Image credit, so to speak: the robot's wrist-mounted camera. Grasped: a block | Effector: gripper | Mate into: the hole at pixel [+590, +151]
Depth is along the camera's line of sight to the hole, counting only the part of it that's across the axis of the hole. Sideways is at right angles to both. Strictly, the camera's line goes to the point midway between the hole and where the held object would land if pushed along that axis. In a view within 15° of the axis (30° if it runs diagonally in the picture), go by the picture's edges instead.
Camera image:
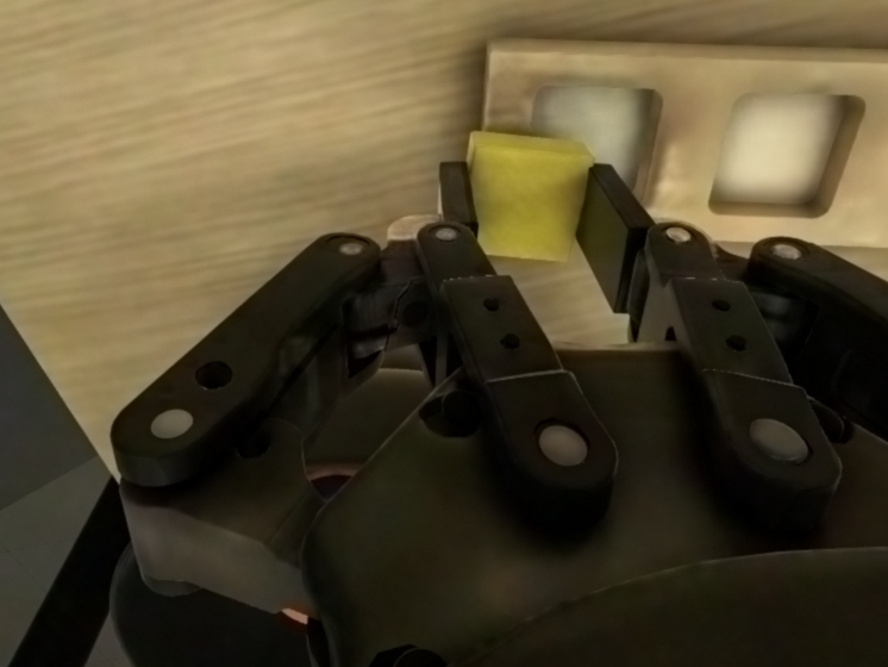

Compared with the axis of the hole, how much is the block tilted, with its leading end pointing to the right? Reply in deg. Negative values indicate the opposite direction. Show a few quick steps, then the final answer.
Leading end at (517, 188)
10 mm back along its center line: (523, 205)
If it were straight, that would be at (521, 206)
The difference has a component of 2.9 px to the right
At about 3.94 px/mm, that's 2.9 / 3.94 = 0.7 mm
Its back end leans asin(0.7 / 10) = 4° that way, so its leading end points to the left
So: -4
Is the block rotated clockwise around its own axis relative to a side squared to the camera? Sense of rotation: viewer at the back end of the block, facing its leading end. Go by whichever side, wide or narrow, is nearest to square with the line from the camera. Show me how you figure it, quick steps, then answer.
Across its leading end, its midline runs from (461, 182) to (572, 193)
Square to the camera, that would run from (464, 206) to (572, 169)
So it's rolled about 28° clockwise
So: Yes
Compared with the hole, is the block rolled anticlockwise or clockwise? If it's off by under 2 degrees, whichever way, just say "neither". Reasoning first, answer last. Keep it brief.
Across its leading end, its midline runs from (461, 182) to (572, 193)
Matched to the hole, that would run from (461, 187) to (573, 189)
So it's rolled about 5° clockwise
So: Clockwise
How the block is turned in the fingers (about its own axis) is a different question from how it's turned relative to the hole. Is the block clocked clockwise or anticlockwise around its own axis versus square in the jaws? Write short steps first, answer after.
Across its leading end, its midline runs from (461, 182) to (572, 193)
Square in the fingers, that would run from (461, 188) to (573, 188)
So it's rolled about 6° clockwise
So: Clockwise
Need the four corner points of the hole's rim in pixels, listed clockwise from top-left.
(535, 84), (666, 89), (640, 212), (521, 206)
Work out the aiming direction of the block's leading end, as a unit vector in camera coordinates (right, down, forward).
[-0.02, -0.44, 0.90]
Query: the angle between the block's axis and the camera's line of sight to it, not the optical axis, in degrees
28
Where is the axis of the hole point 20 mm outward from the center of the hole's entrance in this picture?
(605, 184)
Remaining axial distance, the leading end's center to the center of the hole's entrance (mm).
6.6 mm
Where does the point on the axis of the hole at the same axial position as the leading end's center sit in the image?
(594, 161)
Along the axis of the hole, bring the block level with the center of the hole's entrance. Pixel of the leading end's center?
(515, 177)
